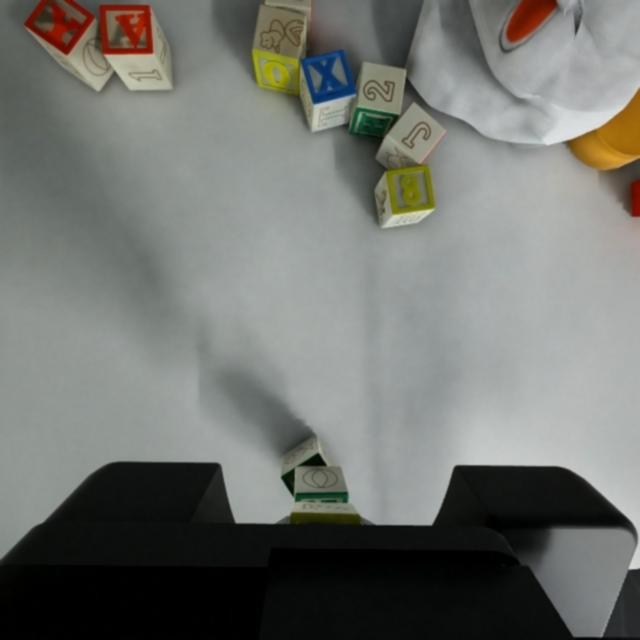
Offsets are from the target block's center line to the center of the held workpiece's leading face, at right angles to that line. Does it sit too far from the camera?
No.
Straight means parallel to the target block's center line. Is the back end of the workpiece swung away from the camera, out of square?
No
